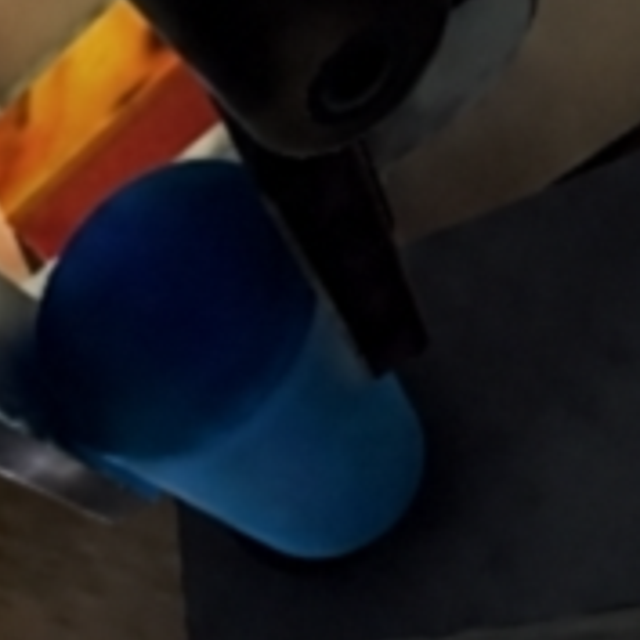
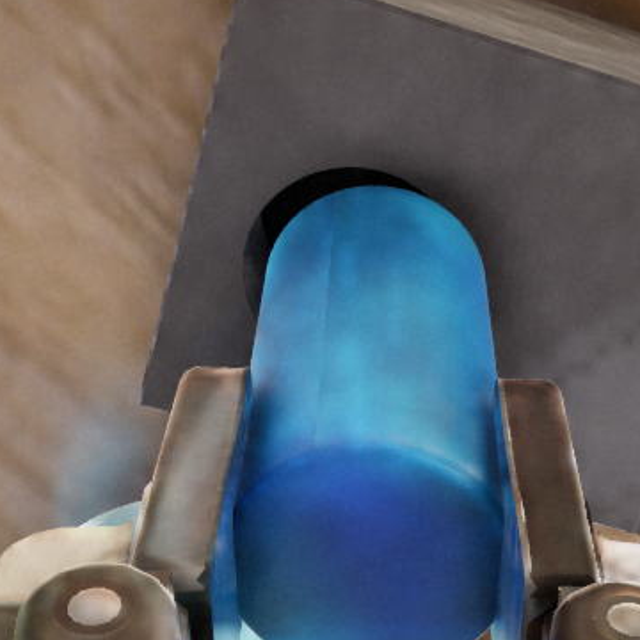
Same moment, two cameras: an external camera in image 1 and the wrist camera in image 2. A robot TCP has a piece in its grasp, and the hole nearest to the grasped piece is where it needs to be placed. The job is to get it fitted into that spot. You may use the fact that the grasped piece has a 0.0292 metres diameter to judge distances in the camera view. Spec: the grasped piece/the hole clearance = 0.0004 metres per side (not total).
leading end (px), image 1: (323, 464)
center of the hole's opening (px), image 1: (311, 481)
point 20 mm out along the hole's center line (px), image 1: (266, 436)
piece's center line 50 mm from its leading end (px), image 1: (200, 346)
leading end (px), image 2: (375, 285)
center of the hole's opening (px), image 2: (353, 274)
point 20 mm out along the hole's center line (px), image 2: (348, 333)
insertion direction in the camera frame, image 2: [-0.03, -0.47, 0.88]
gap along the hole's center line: 4 mm
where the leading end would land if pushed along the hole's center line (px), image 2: (376, 276)
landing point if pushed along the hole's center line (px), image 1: (329, 472)

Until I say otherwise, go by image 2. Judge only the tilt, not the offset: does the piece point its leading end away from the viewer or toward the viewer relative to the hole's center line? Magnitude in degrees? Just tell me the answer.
toward, 6°

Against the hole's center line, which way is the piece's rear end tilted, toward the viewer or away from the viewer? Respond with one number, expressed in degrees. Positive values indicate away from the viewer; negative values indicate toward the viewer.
6

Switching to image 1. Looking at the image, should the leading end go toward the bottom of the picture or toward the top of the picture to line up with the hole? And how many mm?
down, 1 mm

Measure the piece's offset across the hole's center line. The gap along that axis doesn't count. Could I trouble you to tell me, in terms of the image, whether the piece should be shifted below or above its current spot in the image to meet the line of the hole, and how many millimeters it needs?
Below, 1 mm
